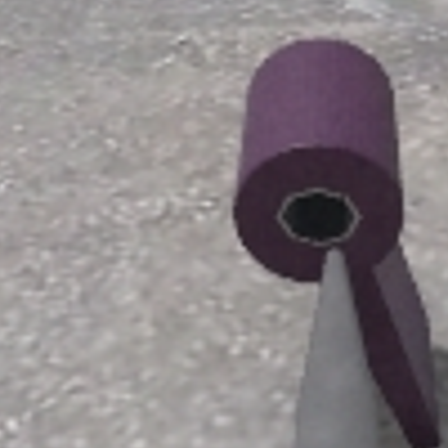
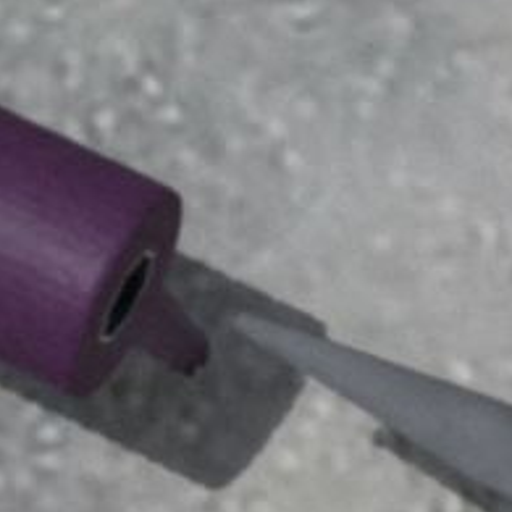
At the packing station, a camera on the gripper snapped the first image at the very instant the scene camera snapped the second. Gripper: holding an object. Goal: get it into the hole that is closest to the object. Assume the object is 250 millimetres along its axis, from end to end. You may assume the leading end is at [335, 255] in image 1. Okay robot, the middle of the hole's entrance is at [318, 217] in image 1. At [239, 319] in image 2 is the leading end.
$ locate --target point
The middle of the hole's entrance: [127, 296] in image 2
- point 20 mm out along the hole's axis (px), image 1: [317, 322]
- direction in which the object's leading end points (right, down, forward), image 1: [0.00, -0.52, 0.86]
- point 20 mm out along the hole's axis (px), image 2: [325, 392]
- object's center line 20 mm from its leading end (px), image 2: [440, 417]
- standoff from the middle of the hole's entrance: 10 mm
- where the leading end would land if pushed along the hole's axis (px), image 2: [137, 270]
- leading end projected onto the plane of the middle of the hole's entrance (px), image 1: [334, 205]
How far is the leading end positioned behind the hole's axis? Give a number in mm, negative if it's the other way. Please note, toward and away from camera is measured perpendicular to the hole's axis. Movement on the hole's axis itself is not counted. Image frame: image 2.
-1
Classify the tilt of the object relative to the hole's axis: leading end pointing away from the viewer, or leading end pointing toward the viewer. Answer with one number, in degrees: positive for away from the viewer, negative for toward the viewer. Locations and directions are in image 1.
0
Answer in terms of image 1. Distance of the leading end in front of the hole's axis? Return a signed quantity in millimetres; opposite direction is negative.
+2
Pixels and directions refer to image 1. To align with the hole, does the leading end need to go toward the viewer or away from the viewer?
away
